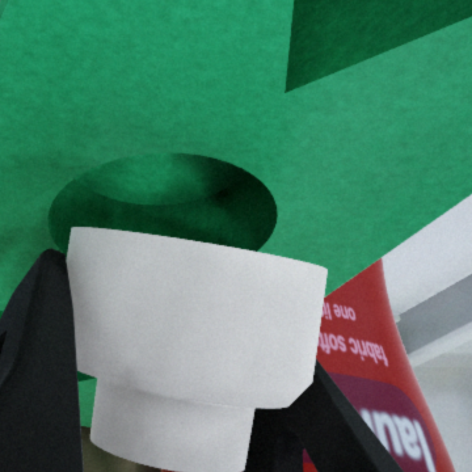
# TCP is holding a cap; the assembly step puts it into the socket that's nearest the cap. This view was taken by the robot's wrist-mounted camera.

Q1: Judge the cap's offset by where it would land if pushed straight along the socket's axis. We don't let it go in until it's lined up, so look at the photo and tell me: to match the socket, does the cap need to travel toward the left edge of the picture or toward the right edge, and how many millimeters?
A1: Toward the left edge, 6 mm

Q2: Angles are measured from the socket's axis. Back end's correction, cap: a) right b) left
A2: a

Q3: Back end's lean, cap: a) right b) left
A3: b

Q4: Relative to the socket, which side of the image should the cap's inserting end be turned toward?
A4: Left

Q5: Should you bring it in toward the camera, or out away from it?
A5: Out away from it

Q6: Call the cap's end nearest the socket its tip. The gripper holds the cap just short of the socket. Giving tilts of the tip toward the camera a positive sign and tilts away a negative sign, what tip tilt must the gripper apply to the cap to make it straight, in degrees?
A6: -27.4°
